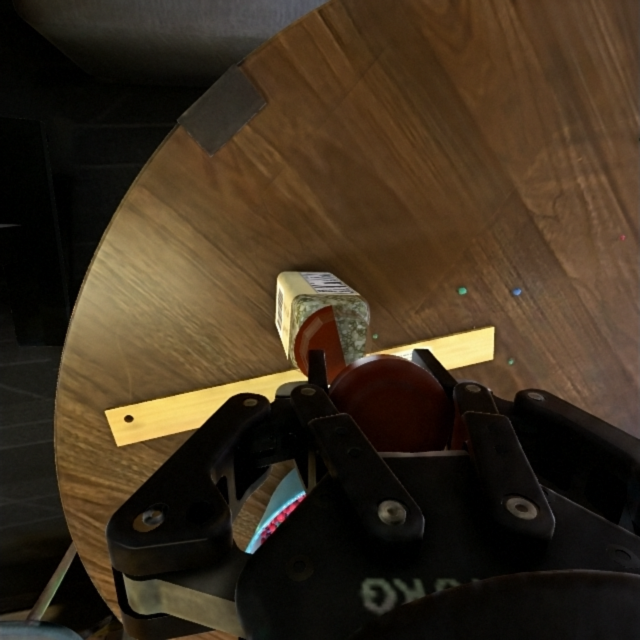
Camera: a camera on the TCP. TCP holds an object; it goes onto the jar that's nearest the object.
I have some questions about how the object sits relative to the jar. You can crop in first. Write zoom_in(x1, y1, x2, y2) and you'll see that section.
zoom_in(160, 220, 440, 500)
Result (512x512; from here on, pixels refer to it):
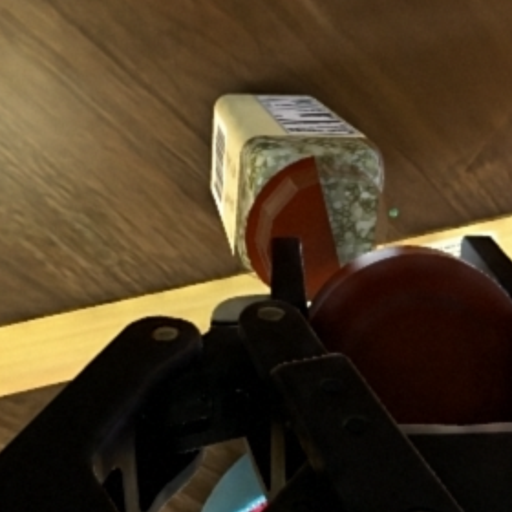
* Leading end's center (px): (405, 352)
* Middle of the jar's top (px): (334, 243)
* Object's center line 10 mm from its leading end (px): (415, 368)
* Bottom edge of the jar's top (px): (333, 309)
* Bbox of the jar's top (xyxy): [262, 173, 404, 309]
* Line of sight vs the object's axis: 21°
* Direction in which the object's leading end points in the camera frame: [-0.04, -0.06, 1.00]
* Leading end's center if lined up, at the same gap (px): (395, 325)
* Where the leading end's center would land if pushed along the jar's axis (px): (343, 265)

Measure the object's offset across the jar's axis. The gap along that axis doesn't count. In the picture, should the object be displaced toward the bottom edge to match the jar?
No

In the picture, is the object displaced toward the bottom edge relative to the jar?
Yes

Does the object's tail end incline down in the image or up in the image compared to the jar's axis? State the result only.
Up

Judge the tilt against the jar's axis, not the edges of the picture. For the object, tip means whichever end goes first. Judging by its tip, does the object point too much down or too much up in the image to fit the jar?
down

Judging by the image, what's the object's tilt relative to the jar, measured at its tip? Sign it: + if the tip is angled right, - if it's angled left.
10°

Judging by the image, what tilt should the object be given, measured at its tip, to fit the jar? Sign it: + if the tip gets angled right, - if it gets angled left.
-10°

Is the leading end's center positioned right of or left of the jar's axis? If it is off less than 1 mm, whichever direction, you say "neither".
Right

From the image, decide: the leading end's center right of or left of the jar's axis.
Right
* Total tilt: 18°
